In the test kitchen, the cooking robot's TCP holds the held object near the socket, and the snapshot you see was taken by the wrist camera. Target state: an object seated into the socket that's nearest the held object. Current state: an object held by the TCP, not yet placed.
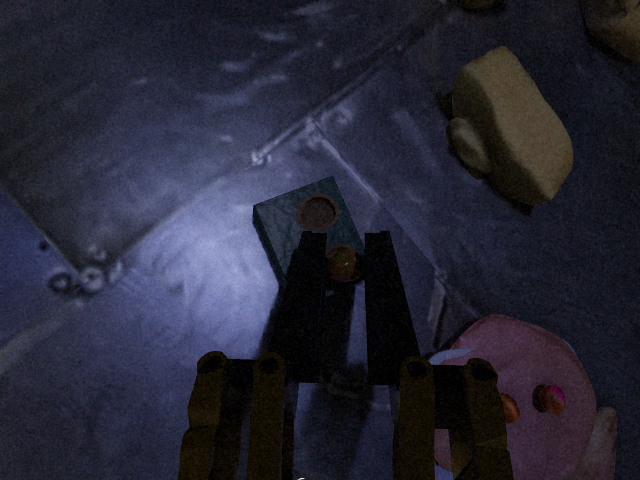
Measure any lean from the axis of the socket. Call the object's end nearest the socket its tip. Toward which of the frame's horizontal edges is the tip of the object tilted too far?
Toward the bottom edge

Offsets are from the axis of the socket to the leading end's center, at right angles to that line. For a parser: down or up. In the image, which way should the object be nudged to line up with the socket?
up

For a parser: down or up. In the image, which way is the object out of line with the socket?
down

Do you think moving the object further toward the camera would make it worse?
Yes

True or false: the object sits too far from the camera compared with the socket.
False
